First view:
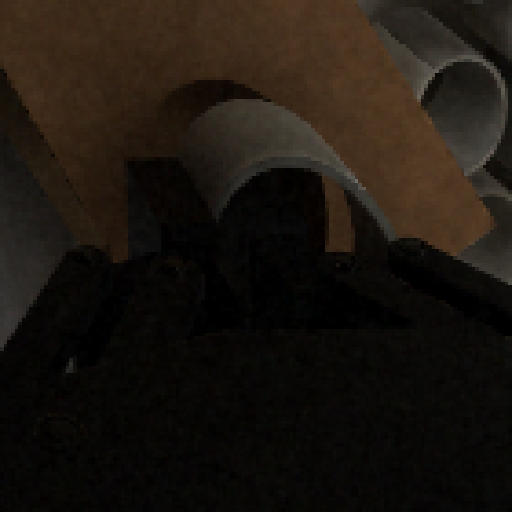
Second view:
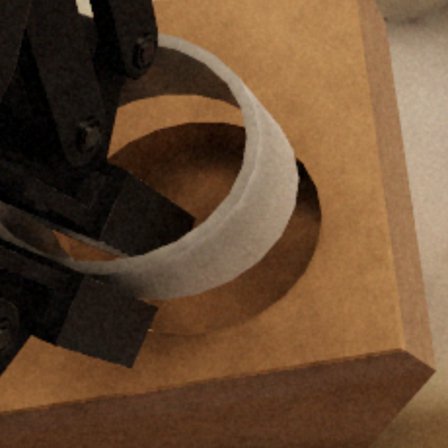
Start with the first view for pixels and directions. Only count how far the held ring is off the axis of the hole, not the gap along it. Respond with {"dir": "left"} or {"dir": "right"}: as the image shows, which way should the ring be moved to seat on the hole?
{"dir": "left"}
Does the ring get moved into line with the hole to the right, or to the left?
left
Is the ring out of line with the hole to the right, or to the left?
right
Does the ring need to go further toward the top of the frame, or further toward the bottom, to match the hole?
Further toward the bottom
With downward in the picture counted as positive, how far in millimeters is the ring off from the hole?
-1.3 mm
